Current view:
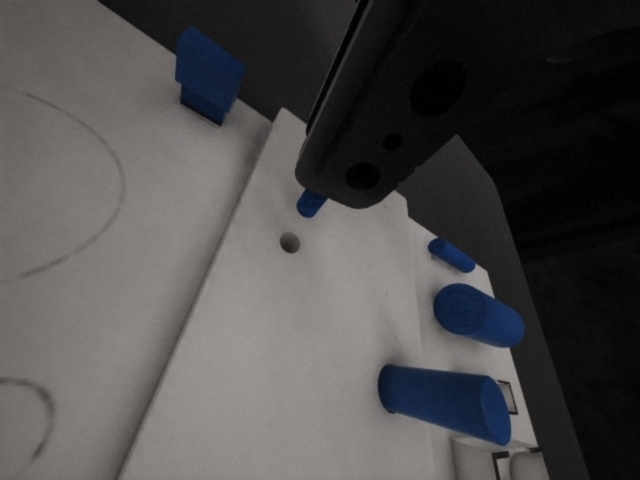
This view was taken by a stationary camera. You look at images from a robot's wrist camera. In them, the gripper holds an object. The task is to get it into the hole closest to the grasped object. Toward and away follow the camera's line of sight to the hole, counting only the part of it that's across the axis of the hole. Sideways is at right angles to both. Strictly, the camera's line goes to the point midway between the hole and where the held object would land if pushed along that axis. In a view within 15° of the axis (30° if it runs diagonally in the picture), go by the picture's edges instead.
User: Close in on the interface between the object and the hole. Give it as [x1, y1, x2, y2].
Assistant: [240, 160, 350, 270]
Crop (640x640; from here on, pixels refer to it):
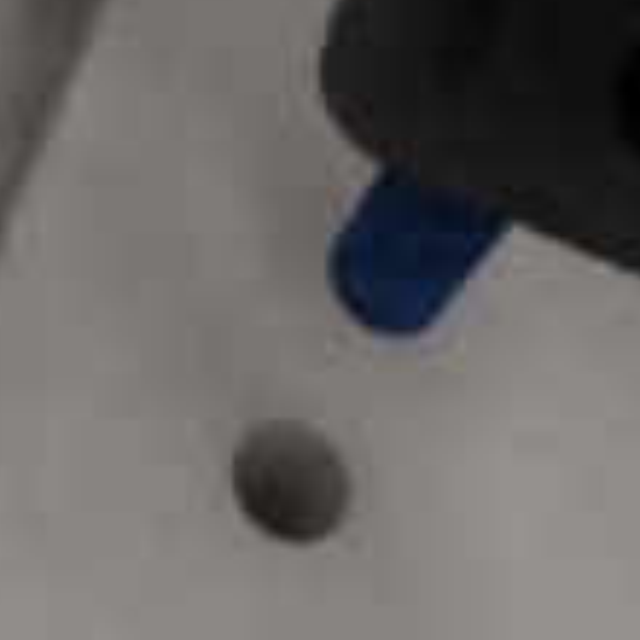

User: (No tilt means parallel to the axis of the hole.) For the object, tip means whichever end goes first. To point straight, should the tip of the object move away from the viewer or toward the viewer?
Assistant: toward

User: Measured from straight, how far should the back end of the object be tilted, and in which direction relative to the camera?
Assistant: 5°, away from the camera

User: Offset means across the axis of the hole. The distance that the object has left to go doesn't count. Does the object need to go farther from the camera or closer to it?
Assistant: Closer to the camera, by 7.6 mm.

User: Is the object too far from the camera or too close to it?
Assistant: Too far from the camera, by 7.6 mm.

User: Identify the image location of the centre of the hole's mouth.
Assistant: (292, 480)

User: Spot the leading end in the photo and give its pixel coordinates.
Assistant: (383, 285)

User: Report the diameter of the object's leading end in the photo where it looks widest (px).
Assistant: 127 px

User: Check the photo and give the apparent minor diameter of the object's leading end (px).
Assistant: 95 px

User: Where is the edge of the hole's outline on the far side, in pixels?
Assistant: (332, 445)

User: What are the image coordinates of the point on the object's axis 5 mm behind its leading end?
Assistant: (412, 242)

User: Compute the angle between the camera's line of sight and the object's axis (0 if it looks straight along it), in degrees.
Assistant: 40 deg

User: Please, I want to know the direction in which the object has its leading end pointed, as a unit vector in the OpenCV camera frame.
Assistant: [-0.42, 0.42, 0.80]

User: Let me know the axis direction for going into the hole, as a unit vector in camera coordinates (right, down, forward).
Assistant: [-0.57, 0.35, 0.74]

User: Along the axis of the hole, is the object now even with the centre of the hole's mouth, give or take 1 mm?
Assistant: No

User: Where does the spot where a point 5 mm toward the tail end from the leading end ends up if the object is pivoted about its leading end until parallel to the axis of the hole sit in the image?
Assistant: (424, 248)

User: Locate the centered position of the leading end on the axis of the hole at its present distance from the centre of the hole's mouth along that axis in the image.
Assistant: (376, 417)

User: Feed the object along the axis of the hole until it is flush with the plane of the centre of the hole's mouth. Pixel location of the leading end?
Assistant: (302, 357)
